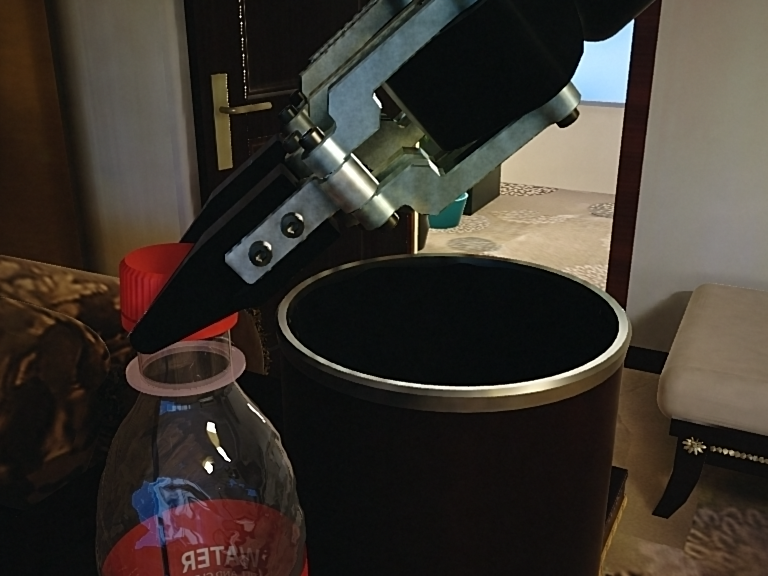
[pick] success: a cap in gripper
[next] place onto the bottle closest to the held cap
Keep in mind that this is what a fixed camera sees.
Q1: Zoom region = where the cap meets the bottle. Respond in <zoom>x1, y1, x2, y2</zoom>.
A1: <zoom>80, 220, 300, 440</zoom>
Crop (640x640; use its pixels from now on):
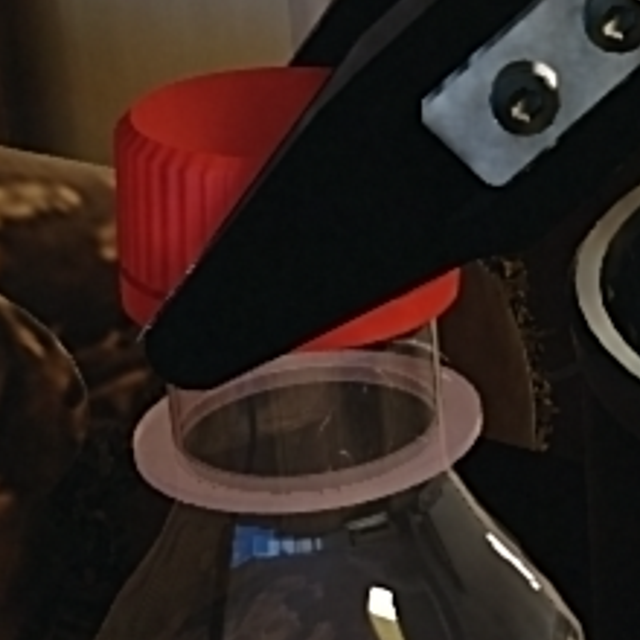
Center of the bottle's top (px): [309, 417]
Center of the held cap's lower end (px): [292, 287]
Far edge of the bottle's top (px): [302, 348]
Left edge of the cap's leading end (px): [121, 296]
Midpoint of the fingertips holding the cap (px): [182, 306]
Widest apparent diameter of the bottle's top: 350 px
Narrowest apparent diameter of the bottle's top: 147 px
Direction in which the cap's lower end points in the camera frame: [-0.05, 0.94, 0.34]
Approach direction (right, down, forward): [0.00, 0.93, 0.36]
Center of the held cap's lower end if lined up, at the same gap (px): [296, 289]
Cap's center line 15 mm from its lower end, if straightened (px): [277, 137]
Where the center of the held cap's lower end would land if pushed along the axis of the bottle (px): [305, 415]
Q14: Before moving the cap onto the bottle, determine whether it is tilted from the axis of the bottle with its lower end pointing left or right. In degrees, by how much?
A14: Left, 3.3 degrees
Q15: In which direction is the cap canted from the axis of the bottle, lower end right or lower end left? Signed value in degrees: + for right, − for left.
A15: -3.3
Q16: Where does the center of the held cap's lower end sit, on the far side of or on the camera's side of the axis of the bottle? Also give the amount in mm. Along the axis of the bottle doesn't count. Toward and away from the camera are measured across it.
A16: 0 mm
